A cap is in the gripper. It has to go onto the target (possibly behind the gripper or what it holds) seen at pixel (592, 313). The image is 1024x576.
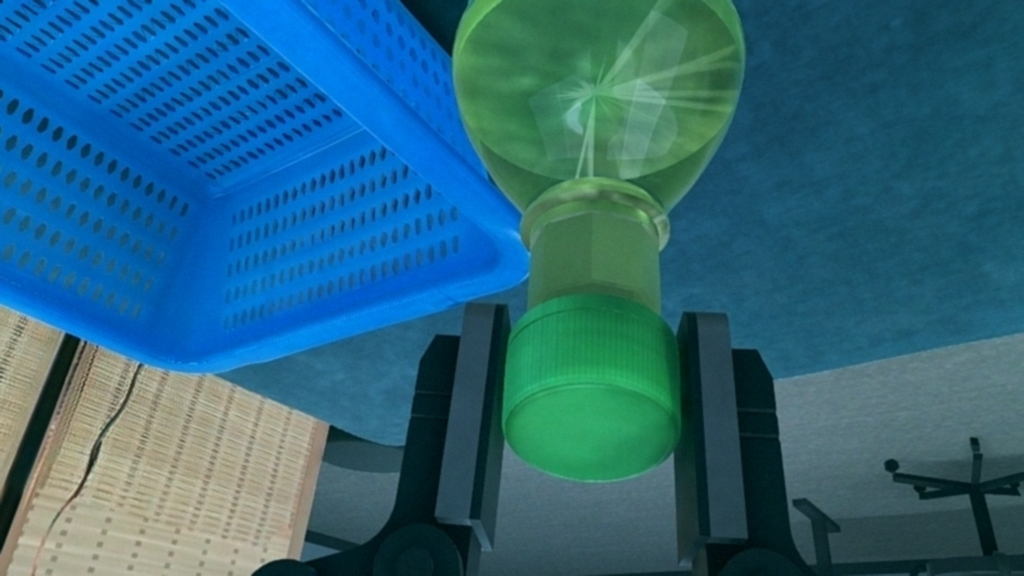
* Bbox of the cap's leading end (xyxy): [507, 292, 678, 403]
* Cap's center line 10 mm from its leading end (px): [590, 397]
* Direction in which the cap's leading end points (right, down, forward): [0.09, -0.70, 0.71]
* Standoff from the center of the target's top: 10 mm
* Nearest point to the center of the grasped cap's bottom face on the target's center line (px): [592, 359]
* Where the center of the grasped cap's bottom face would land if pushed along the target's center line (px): [592, 306]
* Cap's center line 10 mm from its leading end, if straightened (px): [591, 404]

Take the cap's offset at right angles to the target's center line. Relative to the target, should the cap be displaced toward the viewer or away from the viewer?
Away from the viewer

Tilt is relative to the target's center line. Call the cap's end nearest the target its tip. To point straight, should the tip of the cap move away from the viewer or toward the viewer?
toward

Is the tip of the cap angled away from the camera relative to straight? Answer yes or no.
yes
